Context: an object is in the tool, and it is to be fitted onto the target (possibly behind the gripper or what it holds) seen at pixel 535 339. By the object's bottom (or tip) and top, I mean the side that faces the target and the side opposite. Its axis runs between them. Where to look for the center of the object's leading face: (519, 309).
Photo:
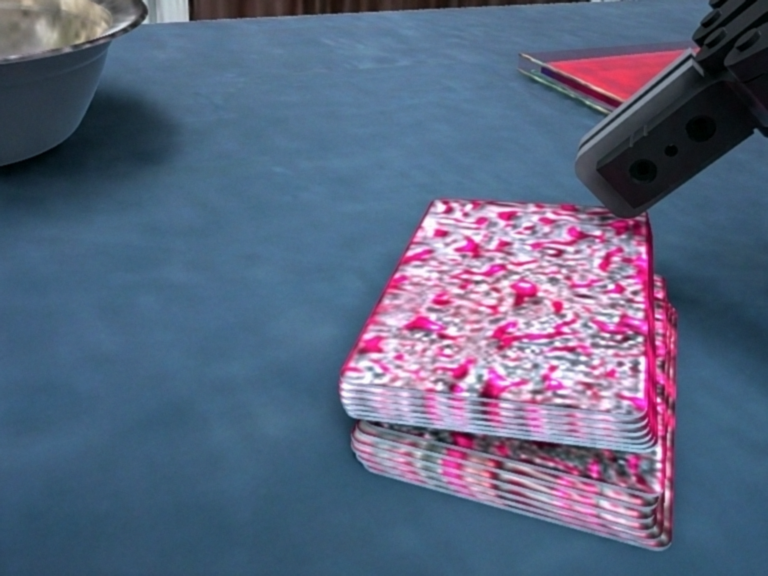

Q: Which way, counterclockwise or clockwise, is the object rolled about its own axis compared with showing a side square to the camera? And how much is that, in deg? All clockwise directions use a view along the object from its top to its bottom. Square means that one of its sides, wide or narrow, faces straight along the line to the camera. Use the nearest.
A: Clockwise, 6°
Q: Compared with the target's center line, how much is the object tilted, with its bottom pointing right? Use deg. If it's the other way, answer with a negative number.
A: 7
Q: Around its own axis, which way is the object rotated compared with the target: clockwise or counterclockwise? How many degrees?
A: Counterclockwise, 2°
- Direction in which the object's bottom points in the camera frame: [0.07, 0.86, 0.50]
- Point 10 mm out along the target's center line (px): (542, 303)
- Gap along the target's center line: 7.5 mm
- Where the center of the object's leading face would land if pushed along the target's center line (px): (514, 336)
